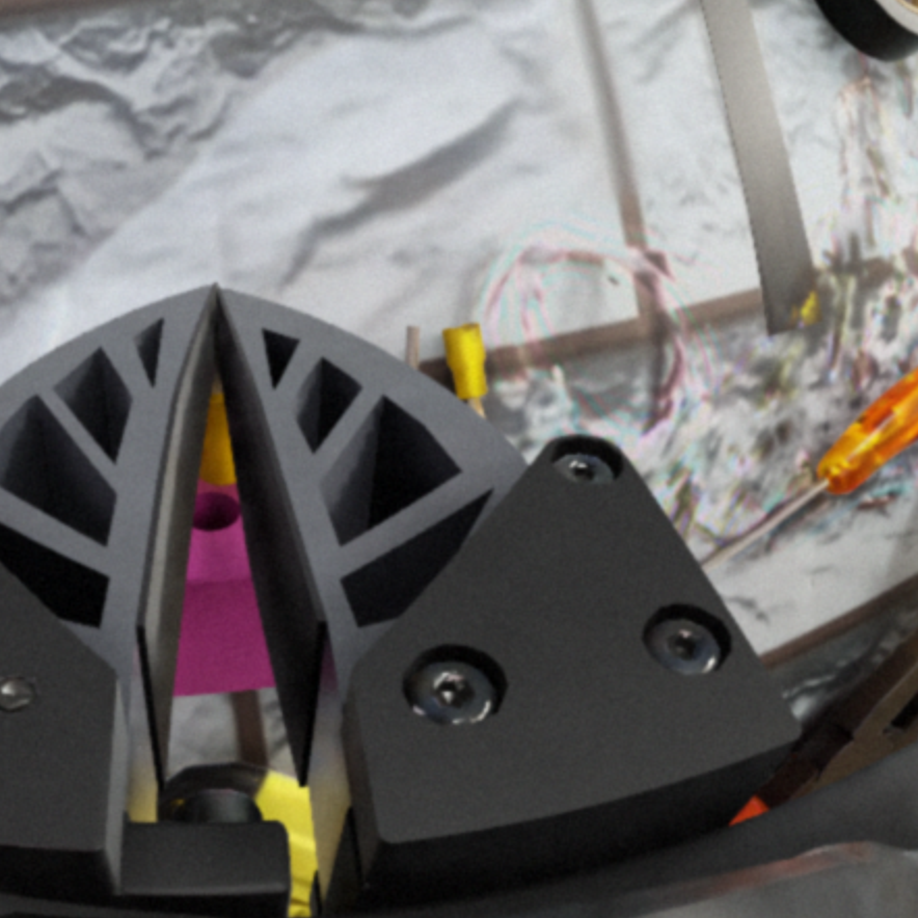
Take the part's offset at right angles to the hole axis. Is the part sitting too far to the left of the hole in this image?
No

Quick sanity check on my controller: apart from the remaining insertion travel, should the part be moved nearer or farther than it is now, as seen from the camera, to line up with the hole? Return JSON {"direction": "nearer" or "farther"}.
{"direction": "nearer"}

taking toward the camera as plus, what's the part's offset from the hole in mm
-9 mm
